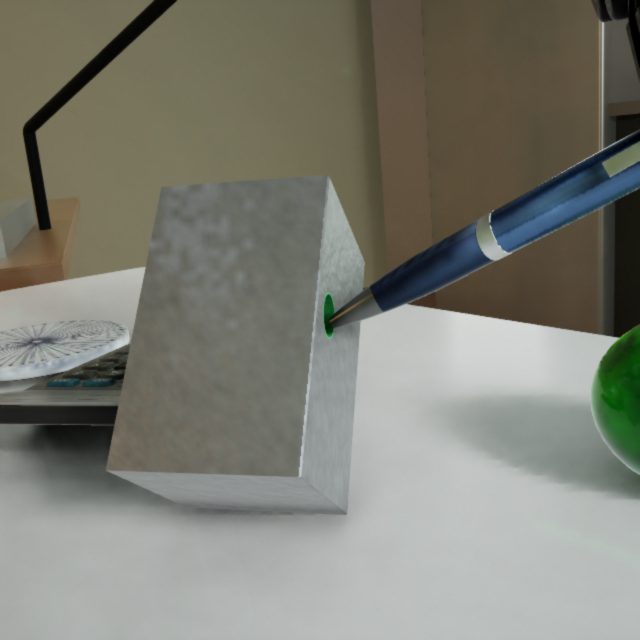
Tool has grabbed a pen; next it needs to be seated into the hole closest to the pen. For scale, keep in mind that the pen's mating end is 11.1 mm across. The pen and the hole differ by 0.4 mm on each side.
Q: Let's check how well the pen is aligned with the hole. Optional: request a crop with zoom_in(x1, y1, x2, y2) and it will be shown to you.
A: zoom_in(290, 240, 450, 400)
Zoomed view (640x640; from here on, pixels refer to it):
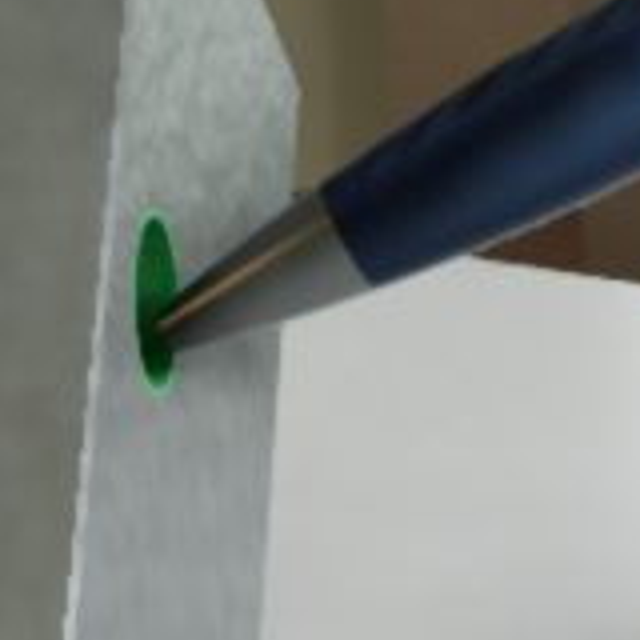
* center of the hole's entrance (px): [156, 302]
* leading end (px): [167, 333]
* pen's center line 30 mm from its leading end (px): [552, 126]
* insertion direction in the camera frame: [-0.97, 0.02, 0.26]
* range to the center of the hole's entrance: 21.1 cm
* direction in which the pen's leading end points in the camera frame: [-0.86, 0.46, 0.23]
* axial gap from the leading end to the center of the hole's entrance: 1 mm
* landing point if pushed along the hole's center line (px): [154, 333]
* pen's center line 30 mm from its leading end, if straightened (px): [603, 324]
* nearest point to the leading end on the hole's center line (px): [169, 302]

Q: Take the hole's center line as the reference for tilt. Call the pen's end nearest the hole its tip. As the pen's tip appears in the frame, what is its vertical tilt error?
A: Tip tilted down

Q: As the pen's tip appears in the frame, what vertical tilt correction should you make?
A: Tip tilted up

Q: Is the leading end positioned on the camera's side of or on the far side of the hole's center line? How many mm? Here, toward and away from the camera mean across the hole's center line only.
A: camera's side, 1 mm
